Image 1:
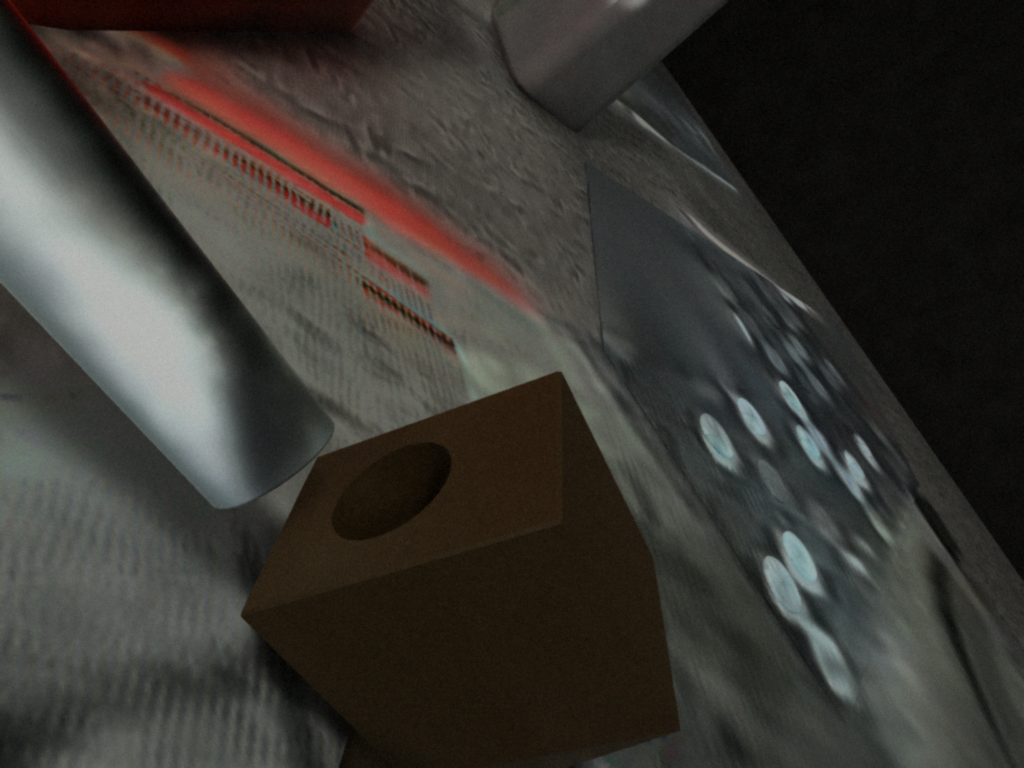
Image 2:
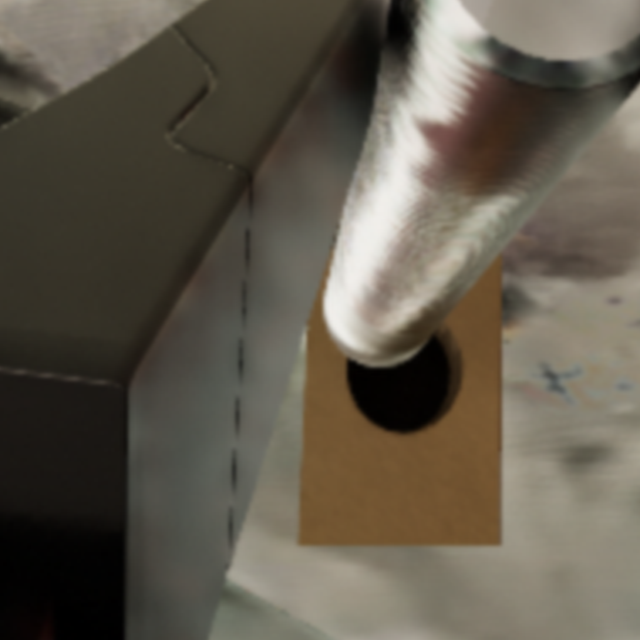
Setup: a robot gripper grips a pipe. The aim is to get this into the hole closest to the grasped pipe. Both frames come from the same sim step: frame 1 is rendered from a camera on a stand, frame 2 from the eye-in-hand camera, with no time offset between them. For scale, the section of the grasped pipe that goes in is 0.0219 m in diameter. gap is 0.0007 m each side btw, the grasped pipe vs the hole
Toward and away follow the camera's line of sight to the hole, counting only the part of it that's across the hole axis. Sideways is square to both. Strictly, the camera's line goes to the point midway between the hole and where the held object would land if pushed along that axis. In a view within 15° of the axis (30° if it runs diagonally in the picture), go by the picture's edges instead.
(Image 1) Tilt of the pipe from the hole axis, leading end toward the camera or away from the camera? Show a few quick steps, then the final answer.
Leading end at [277, 464]
50 mm back along its center line: [31, 176]
If it were straight, that would be at [36, 171]
The difference has a component of 1.9 px away from the camera
At about 0.97 px/mm, that's 1.9 / 0.97 = 2.0 mm
Its back end leans asin(2.0 / 50) = 2° that way, so its leading end points toward the camera
=> Toward
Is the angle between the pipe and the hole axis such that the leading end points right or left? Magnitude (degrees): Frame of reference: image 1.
Right, 1 degree
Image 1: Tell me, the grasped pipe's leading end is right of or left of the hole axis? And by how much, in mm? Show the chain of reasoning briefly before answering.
Leading end at [277, 464], hole at [391, 488]
Gap along the axis ≈ 14.9 mm
Pushed straight in, it lands at [329, 528]
Its miss has a component of 73.4 px left
Scale that way ≈ 6.12 px/mm
Offset = 73.4 / 6.12 = 12.0 mm
=> Left, 12.0 mm
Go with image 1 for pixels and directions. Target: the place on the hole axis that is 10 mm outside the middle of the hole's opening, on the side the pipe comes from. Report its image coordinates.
[360, 445]
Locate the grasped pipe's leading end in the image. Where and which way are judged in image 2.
[380, 306]
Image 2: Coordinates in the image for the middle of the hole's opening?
[405, 369]
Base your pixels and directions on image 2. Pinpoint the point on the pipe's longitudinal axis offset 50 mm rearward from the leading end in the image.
[396, 274]
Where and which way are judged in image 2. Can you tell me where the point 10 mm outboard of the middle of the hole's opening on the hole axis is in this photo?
[407, 367]
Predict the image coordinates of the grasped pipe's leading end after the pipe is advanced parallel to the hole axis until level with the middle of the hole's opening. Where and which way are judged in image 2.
[378, 311]
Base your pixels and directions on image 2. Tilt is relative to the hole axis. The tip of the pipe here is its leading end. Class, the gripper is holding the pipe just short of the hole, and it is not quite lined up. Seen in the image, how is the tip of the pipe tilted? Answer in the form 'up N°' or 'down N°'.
down 2°
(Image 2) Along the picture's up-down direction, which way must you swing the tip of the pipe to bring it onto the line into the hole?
Upward
